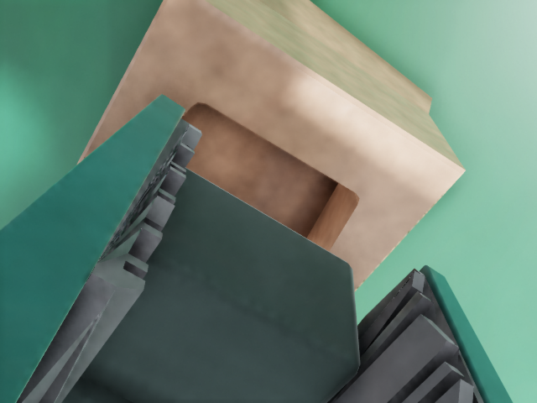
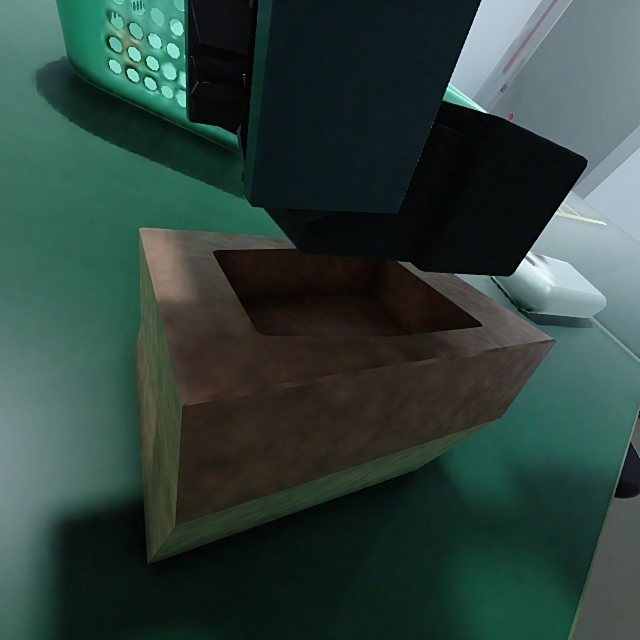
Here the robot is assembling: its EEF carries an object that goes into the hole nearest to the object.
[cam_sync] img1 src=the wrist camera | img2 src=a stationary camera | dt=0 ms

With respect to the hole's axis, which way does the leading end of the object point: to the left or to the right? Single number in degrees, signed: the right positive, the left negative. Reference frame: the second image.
-4

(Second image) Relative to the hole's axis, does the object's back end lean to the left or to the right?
Right

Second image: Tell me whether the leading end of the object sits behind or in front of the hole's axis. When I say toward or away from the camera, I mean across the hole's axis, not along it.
Behind

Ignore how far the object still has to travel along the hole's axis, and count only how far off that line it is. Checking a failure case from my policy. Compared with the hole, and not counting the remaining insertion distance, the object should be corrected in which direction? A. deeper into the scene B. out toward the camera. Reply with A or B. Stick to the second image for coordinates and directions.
B

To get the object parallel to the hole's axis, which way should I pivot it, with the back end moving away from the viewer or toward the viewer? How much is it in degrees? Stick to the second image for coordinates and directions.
1° away

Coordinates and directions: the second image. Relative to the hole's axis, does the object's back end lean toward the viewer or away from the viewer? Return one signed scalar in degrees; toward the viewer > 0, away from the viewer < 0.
1
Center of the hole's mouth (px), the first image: (204, 260)
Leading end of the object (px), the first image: (186, 321)
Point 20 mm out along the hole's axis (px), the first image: (193, 321)
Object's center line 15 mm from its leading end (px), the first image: (169, 378)
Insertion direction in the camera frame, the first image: [0.01, -0.50, 0.87]
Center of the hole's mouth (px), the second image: (345, 284)
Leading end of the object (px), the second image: (375, 228)
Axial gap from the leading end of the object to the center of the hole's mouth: 16.4 mm
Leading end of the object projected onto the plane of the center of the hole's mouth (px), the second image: (356, 284)
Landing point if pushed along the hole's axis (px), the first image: (196, 272)
